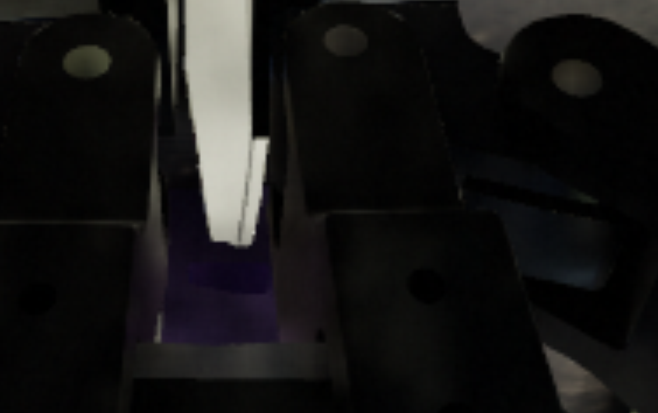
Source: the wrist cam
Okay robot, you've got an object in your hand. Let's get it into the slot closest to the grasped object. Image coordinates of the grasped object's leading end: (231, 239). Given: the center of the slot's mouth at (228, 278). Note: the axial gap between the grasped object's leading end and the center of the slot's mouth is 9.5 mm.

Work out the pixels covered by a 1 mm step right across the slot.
6.1
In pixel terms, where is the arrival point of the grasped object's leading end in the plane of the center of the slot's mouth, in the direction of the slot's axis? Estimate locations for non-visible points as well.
(231, 276)
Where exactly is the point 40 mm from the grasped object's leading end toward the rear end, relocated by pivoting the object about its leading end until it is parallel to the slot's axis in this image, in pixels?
(227, 47)
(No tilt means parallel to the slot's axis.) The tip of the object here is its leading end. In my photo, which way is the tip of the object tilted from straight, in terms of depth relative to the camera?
Toward the camera
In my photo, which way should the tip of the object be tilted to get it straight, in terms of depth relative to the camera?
Away from the camera
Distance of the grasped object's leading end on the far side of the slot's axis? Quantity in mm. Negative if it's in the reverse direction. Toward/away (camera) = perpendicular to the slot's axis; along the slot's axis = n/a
0.3
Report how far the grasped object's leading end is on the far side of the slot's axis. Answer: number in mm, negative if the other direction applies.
0.3
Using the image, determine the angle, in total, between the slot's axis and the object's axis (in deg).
4°
